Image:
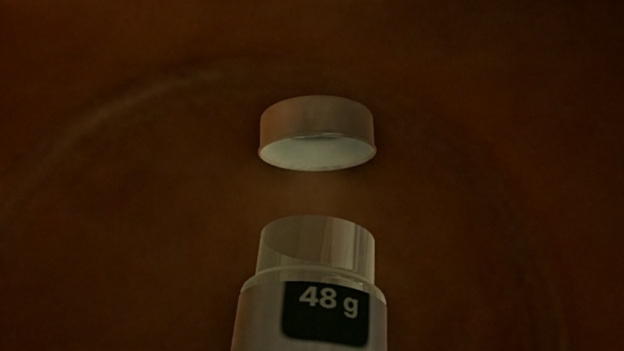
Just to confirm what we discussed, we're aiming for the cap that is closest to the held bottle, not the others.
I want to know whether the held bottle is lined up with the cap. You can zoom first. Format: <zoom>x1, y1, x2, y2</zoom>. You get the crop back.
<zoom>160, 41, 470, 351</zoom>
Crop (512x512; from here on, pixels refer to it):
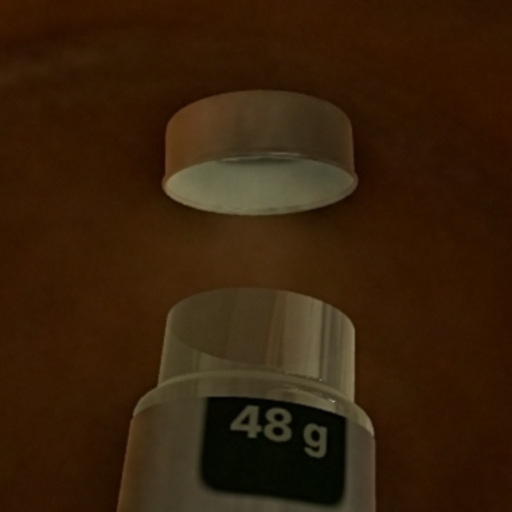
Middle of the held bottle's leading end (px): x=260, y=330
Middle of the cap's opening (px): x=259, y=187
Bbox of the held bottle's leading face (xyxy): [166, 287, 354, 365]
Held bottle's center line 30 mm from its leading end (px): x=248, y=490
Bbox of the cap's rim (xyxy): [165, 154, 354, 213]
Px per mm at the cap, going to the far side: 1.5
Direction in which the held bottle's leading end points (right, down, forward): [0.08, -0.85, 0.52]
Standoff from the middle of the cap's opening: 31 mm
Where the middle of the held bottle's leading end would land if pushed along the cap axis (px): x=257, y=178
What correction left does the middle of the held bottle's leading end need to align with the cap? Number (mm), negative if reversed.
0
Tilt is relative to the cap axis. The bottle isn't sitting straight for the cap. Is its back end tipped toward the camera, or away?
Toward
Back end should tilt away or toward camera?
away
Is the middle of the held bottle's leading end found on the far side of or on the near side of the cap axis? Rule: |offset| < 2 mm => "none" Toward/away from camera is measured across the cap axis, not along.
Near side
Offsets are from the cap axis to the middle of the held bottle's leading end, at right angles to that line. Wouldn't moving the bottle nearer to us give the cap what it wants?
No
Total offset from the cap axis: 6 mm
